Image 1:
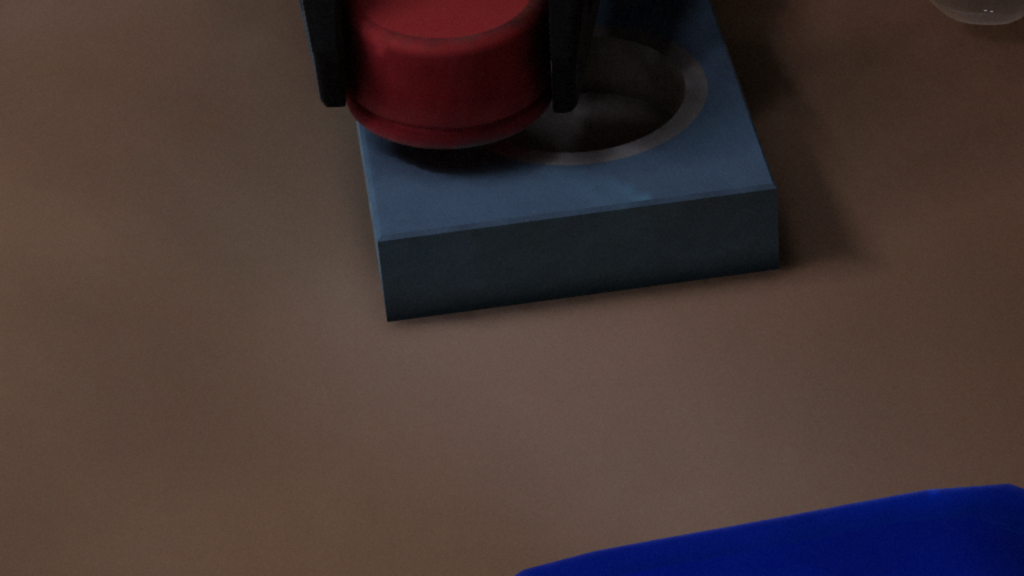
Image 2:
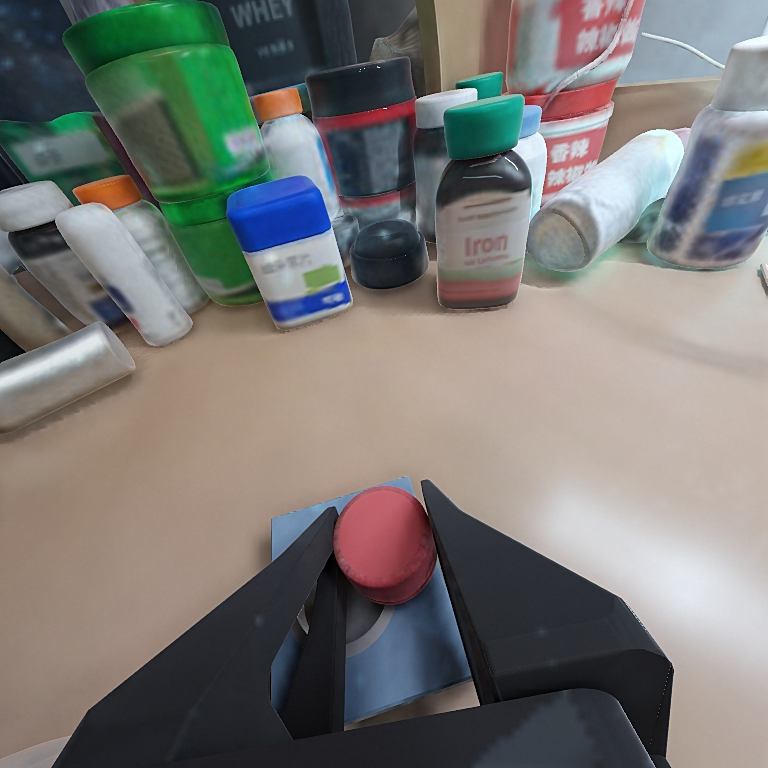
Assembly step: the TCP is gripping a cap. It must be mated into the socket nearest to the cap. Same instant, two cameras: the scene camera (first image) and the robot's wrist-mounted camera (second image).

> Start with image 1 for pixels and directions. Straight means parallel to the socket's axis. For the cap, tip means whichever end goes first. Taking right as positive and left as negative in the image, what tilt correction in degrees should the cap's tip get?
2°
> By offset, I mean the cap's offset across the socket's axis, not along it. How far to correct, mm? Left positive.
-19.7 mm
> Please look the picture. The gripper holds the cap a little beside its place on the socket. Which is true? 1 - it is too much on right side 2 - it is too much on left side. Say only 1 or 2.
2
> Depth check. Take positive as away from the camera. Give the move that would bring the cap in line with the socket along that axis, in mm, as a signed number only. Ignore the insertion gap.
+5.1
